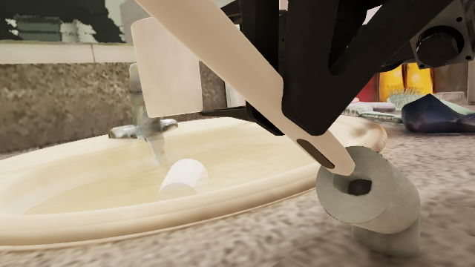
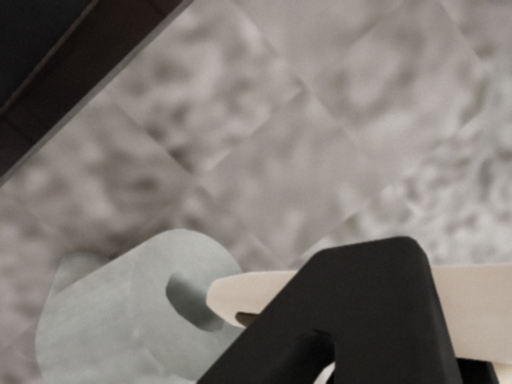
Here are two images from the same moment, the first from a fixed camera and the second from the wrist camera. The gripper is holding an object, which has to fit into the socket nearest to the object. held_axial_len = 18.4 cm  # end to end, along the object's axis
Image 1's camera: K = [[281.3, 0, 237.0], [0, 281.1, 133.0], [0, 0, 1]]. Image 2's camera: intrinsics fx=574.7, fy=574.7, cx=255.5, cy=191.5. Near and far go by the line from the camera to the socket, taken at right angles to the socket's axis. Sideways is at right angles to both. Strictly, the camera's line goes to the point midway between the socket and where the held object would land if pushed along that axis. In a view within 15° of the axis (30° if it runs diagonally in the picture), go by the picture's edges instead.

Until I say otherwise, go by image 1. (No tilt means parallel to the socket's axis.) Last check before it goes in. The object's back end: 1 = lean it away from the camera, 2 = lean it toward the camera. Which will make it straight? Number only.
2
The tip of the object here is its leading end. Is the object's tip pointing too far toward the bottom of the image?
Yes
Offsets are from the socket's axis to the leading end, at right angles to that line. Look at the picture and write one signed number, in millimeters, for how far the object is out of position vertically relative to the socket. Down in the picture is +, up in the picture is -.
-2 mm
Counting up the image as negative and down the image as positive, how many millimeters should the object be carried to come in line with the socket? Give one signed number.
+2 mm
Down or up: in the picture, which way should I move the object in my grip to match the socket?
down
